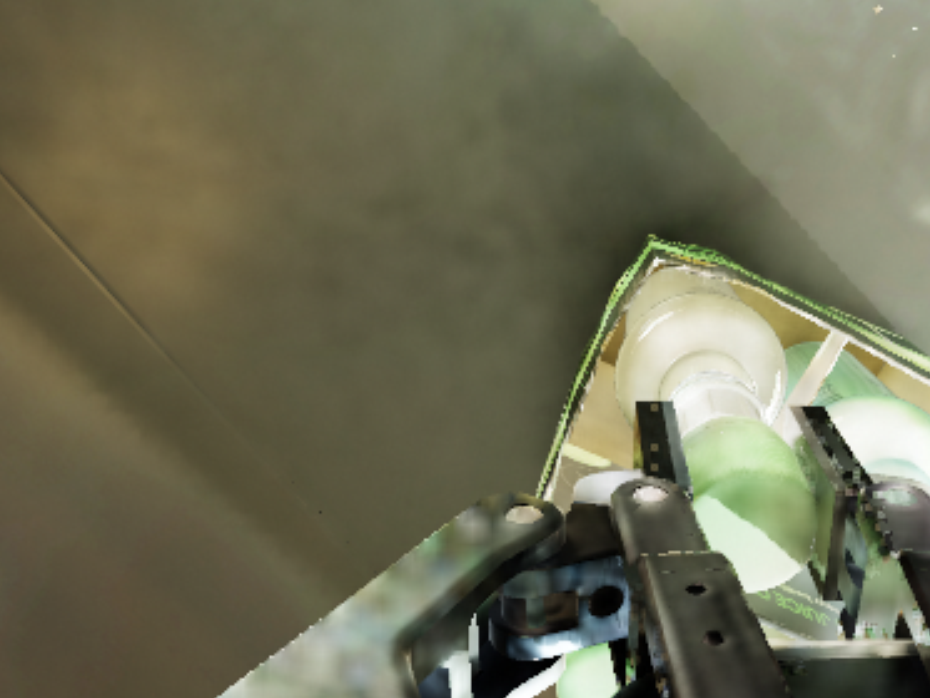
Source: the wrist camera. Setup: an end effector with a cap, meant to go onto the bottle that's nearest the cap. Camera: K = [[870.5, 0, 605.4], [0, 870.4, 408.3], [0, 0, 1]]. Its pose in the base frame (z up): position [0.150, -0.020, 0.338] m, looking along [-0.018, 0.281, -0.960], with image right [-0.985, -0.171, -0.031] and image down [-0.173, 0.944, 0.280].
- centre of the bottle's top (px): (724, 458)
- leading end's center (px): (729, 473)
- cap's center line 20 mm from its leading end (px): (746, 526)
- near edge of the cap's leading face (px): (713, 417)
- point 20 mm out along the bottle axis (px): (734, 493)
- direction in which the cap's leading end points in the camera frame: [-0.02, -0.39, 0.92]
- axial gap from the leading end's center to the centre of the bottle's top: 13.1 mm
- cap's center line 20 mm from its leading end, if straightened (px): (741, 514)
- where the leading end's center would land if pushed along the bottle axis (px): (723, 451)
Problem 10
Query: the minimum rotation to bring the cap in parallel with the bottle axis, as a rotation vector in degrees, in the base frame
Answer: [6, 4, 0]
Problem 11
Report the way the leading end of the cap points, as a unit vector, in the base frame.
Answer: [0.07, -0.11, -0.99]
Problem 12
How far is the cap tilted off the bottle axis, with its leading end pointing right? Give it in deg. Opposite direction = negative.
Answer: -1
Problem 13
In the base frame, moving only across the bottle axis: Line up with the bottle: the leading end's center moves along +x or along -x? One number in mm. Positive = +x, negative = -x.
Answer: -0.6
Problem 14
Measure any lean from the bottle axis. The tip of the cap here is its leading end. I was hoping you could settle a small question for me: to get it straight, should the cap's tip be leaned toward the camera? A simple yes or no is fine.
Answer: No
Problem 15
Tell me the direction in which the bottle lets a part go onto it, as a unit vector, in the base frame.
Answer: [0.00, 0.00, -1.00]
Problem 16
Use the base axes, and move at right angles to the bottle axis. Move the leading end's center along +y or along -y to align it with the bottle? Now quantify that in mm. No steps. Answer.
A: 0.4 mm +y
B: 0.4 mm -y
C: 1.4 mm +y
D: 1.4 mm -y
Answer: C
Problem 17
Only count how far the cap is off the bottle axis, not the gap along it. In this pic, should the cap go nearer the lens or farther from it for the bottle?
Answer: Farther
